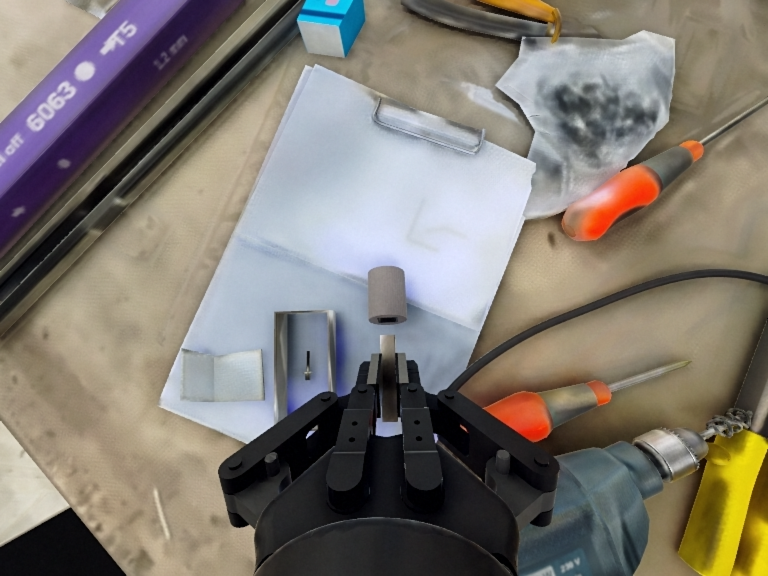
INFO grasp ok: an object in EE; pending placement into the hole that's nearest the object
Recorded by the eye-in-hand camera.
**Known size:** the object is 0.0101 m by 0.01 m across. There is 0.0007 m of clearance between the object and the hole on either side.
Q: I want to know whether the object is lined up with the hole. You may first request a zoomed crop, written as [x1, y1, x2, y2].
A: [350, 300, 450, 400]
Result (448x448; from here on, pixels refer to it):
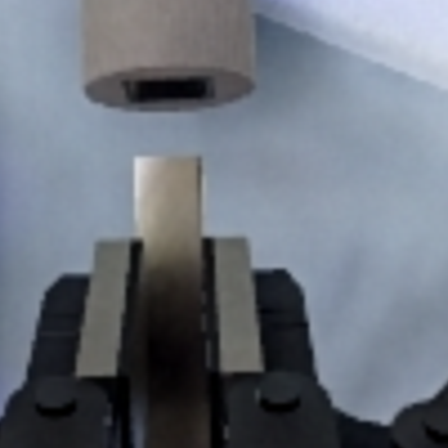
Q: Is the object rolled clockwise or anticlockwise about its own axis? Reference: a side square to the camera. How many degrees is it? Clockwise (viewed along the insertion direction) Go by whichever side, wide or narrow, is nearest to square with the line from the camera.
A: Hard to tell from this view: probably between 8° clockwise and 25° anticlockwise. A closer look or another angle would help.
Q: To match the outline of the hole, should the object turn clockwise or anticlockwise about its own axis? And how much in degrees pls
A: Unclear from this view: somewhere between 11° clockwise and 21° anticlockwise. I'd look again from closer, or from another side.
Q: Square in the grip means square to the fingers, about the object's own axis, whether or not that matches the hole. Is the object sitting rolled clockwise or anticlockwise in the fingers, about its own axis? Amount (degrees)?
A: Can't tell exactly from this view: probably between 17° clockwise and 15° anticlockwise. I'd look again from closer, or from another side.
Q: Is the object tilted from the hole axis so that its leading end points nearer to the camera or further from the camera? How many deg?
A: 1° nearer
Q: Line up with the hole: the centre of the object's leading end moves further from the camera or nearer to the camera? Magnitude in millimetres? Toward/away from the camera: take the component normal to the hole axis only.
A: Can't tell exactly from this view: probably between 11.0 mm nearer and 0.0 mm. A closer look or another angle would help.
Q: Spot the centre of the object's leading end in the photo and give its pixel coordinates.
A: [169, 163]
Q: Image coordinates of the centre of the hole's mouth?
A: [169, 90]
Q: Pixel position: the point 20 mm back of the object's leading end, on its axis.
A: [174, 295]
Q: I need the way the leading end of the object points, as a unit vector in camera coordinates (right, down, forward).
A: [-0.03, -0.93, 0.36]
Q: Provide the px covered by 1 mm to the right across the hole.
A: 6.4
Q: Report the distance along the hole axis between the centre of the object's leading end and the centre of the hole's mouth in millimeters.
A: 11.0 mm
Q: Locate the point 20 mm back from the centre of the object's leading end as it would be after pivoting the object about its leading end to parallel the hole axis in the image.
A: [174, 295]
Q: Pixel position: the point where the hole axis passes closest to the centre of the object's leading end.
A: [171, 159]
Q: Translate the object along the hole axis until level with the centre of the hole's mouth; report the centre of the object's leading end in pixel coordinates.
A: [167, 94]
